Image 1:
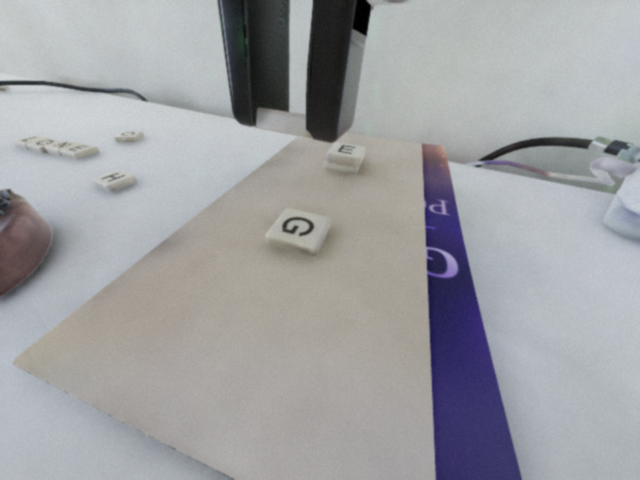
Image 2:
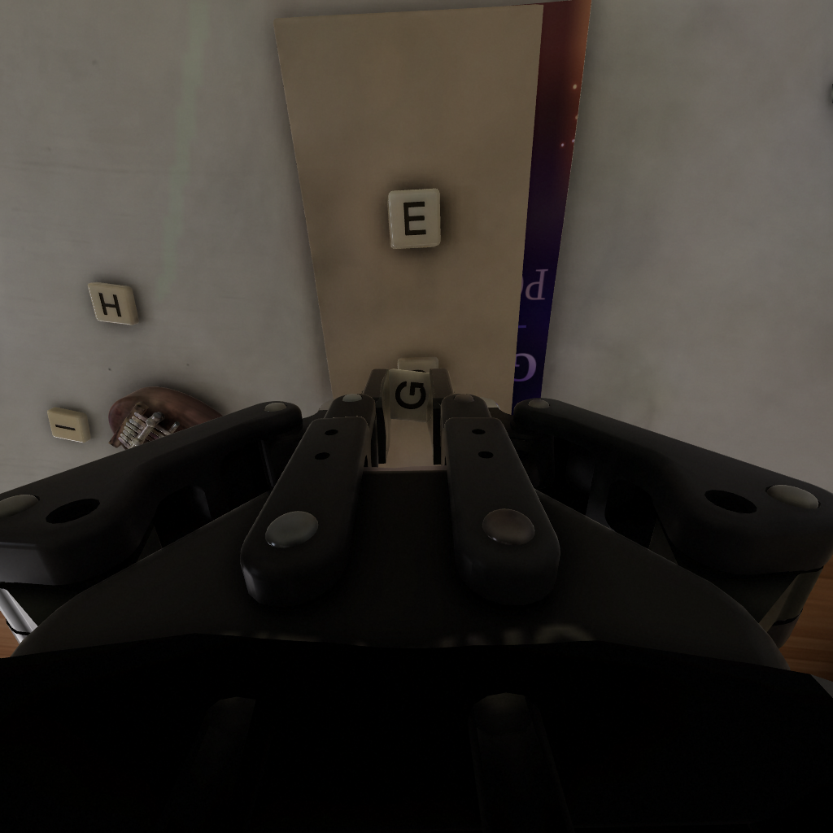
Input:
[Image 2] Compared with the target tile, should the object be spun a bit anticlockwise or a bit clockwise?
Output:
anticlockwise
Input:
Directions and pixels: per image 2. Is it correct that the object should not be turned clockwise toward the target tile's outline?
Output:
Yes
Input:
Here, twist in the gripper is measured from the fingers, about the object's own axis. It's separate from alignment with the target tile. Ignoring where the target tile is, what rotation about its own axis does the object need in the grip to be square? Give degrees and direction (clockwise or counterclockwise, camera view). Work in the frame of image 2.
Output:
8° counterclockwise
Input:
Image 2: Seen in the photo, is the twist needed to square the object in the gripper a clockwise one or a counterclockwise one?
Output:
It's a counterclockwise twist.
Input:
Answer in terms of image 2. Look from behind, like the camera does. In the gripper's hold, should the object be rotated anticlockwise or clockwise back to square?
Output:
It should be rotated anticlockwise by 8 degrees.
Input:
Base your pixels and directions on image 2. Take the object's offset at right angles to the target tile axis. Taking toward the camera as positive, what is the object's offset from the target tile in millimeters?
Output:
4.6 mm
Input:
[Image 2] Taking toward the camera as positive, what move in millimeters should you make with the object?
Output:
-4.6 mm
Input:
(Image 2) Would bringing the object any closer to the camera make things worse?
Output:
Yes
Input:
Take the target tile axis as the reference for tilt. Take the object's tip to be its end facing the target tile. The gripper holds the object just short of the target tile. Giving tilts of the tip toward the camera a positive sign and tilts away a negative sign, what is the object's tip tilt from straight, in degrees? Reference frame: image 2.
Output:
-19°
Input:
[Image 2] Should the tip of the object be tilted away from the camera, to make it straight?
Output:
No
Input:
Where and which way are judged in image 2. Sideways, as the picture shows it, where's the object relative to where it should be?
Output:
Too far left
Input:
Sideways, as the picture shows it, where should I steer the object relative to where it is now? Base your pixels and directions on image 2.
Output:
Further right
